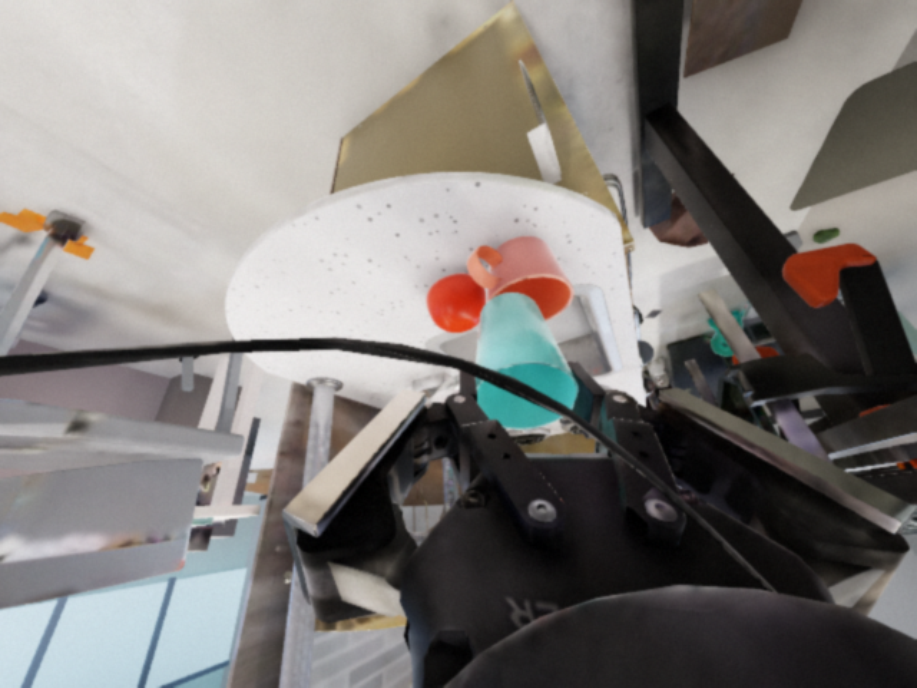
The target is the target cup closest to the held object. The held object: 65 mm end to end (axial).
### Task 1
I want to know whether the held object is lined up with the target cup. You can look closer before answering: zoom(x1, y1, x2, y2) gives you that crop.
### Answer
zoom(380, 210, 630, 460)
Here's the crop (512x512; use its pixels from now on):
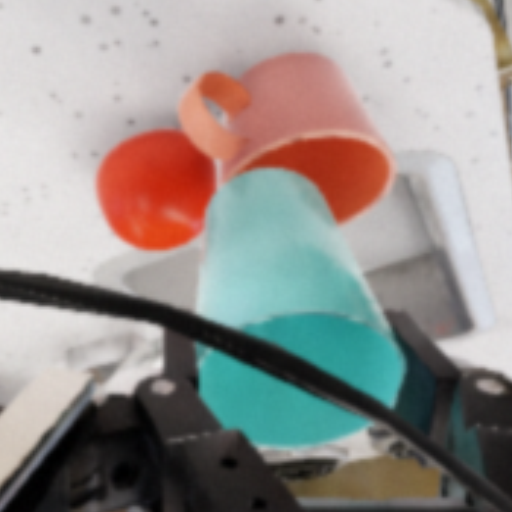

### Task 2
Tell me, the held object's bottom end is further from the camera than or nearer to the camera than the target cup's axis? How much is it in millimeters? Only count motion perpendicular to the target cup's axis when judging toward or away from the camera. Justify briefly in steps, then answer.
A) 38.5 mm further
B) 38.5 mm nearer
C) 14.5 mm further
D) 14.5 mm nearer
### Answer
Leading end at (264, 218), target cup at (306, 192)
Gap along the axis ≈ 15.7 mm
Pushed straight in, it lands at (257, 177)
Its miss has a component of 25.7 px nearer to the camera
Scale that way ≈ 1.77 px/mm
Offset = 25.7 / 1.77 = 14.5 mm
Answer: D

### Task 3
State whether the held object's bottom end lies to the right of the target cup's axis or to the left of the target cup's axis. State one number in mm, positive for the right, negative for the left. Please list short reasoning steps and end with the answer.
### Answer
Leading end at (264, 218), target cup at (306, 192)
Gap along the axis ≈ 15.7 mm
Pushed straight in, it lands at (257, 177)
Its miss has a component of 45.3 px to the left
Scale that way ≈ 3.15 px/mm
Offset = 45.3 / 3.15 = 14.4 mm
Answer: -14.4

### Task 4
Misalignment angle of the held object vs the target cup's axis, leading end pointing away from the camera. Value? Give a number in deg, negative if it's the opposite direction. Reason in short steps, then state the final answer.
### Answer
If it were straight, the held object would be seen about 58° from end-on
It's seen about 37° from end-on
Its rear end leans 58 - 37 = 21° nearer to the camera, so its leading end points further from the camera
Answer: 21
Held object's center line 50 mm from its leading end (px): (286, 338)
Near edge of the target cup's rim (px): (298, 141)
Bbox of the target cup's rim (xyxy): [225, 137, 390, 235]
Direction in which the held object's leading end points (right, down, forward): [0.02, -0.65, 0.76]
